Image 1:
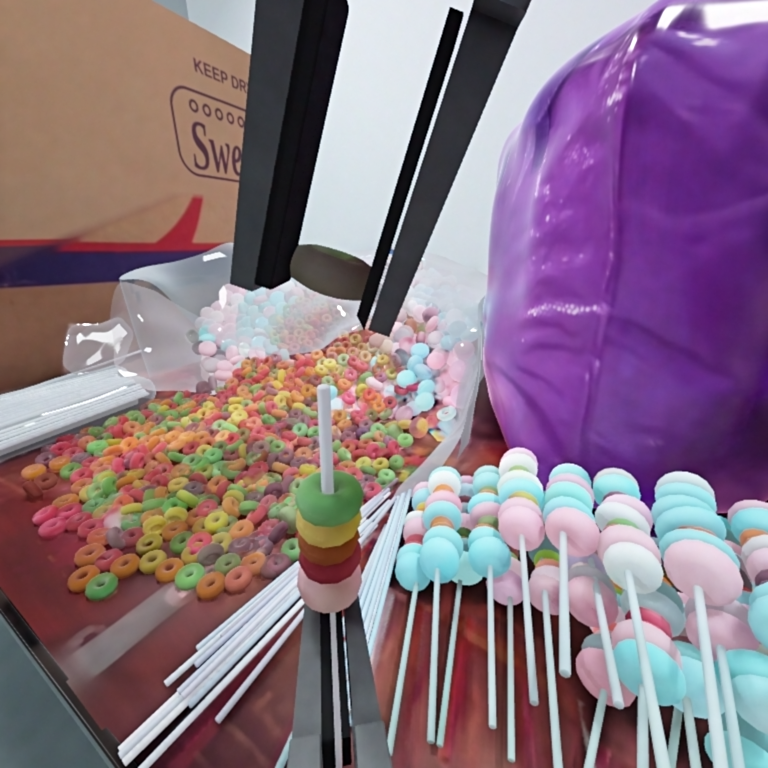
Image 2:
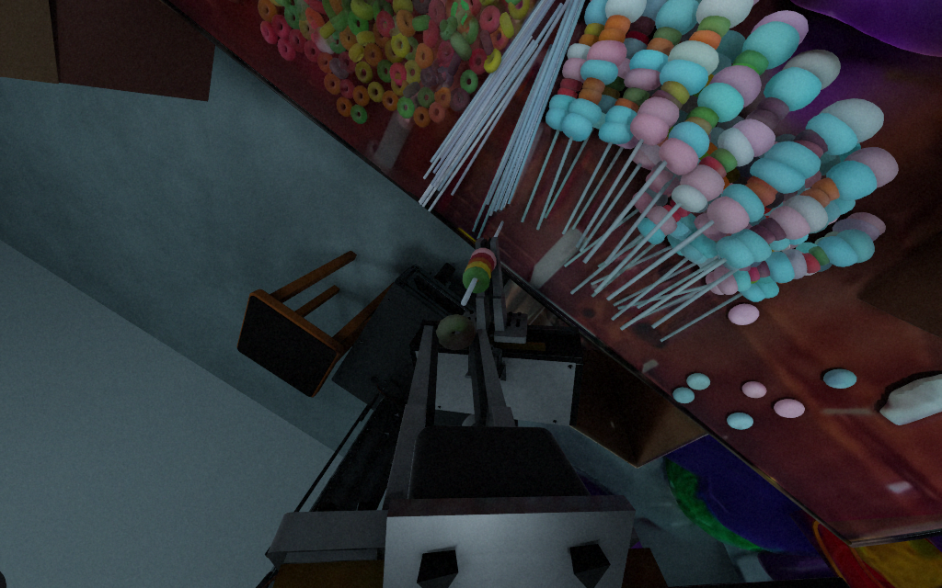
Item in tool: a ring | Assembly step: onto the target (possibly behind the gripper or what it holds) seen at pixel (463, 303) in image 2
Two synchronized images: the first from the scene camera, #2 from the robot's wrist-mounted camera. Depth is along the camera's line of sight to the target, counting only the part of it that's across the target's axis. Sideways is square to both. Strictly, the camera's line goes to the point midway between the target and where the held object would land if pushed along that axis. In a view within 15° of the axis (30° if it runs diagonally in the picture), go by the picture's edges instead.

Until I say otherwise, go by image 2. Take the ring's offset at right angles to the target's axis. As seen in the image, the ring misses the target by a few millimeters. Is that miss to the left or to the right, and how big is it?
To the right, 2.0 mm

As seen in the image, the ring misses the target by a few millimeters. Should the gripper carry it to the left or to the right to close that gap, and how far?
To the left, 2.0 mm

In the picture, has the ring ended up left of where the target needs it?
No

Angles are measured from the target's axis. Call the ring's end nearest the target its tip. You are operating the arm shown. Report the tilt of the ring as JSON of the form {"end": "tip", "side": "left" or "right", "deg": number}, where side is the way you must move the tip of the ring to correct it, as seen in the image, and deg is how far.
{"end": "tip", "side": "right", "deg": 17}

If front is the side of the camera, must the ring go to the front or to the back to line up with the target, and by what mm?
To the back, 0.9 mm.
